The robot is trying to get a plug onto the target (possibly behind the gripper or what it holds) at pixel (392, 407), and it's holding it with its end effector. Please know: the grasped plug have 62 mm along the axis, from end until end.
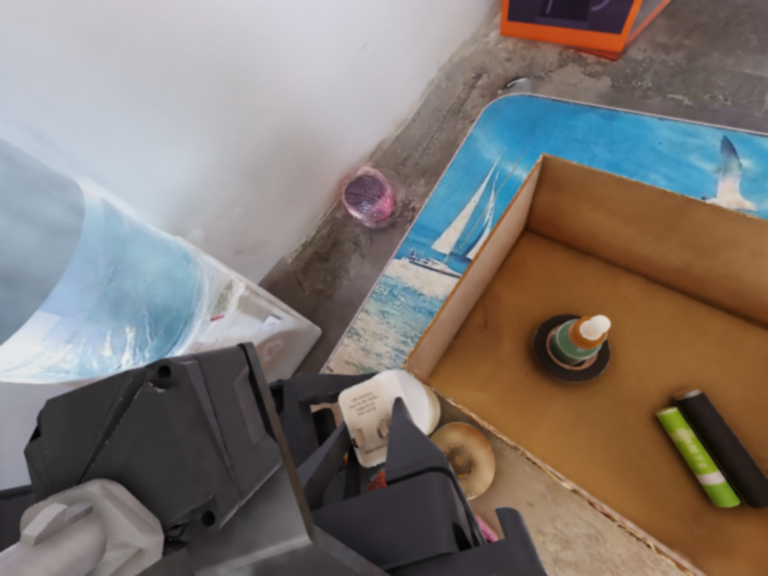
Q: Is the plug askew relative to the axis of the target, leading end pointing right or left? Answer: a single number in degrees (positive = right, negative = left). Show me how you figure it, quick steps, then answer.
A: Leading end at (388, 406)
50 mm back along its center line: (369, 422)
If it were straight, that would be at (366, 403)
The difference has a component of 3.6 px right
At about 1.91 px/mm, that's 3.6 / 1.91 = 1.9 mm
Its back end leans asin(1.9 / 50) = 2° that way, so its leading end points left
Final answer: -2

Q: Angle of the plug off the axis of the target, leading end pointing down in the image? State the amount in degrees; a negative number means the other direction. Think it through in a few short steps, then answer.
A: Leading end at (388, 406)
50 mm back along its center line: (369, 422)
If it were straight, that would be at (366, 403)
The difference has a component of 19.3 px down in the image
At about 2.13 px/mm, that's 19.3 / 2.13 = 9.1 mm
Its back end leans asin(9.1 / 50) = 10° that way, so its leading end points up in the image
Final answer: -10

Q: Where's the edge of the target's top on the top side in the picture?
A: (392, 369)

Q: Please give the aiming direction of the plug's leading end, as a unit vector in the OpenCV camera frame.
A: [0.20, 0.19, 0.96]

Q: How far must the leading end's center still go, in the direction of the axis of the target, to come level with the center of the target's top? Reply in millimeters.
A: Hard to tell when looking along the axis: about 0 to 17 mm. A look from the side would settle it.

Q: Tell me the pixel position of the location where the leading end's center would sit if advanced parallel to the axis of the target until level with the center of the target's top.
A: (392, 407)

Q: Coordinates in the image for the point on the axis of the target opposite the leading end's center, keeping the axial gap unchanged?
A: (387, 406)
